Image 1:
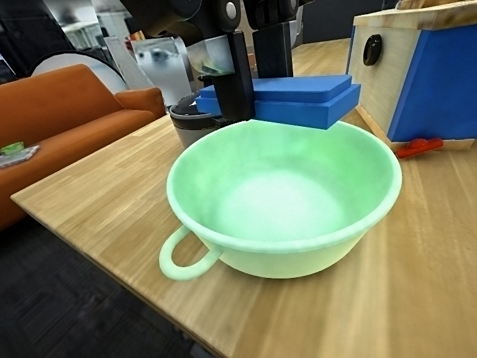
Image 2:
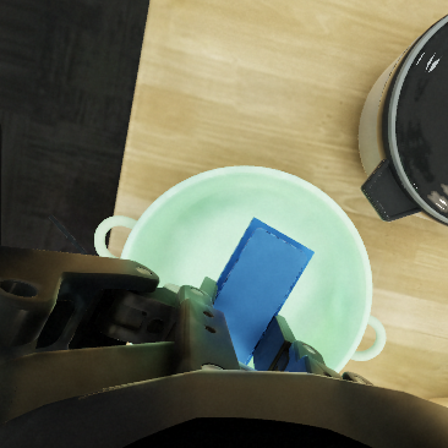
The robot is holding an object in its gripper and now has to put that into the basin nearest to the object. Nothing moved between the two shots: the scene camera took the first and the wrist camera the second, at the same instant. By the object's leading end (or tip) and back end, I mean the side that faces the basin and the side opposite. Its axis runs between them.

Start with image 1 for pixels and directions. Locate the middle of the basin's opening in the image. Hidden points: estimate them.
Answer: [270, 155]
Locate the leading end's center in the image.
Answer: [262, 109]
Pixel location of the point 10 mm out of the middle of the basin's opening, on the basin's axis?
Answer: [269, 142]
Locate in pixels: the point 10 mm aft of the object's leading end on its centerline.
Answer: [260, 91]
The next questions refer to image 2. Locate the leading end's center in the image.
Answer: [232, 317]
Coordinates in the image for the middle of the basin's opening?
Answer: [244, 297]
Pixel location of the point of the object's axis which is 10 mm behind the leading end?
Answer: [232, 325]
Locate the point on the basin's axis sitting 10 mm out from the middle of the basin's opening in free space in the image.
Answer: [244, 302]
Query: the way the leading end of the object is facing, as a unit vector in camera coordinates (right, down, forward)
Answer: [-0.04, -0.11, 0.99]
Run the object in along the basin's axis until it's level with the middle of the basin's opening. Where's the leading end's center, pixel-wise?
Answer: [235, 293]
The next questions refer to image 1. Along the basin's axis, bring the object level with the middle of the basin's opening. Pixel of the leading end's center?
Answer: [266, 159]
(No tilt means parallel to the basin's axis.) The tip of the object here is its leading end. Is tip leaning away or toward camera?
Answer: toward
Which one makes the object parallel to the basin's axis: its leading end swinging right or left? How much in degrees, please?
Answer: left, 2°
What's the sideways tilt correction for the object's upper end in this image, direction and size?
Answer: Right, 2°
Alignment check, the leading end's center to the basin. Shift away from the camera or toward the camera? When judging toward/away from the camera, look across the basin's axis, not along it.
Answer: away
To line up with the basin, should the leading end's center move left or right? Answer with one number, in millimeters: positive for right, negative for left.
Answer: 3.2
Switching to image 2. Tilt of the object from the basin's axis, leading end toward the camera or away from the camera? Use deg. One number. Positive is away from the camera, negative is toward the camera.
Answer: 3
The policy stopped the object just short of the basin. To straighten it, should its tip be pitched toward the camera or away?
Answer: Its tip should be pitched toward the camera.
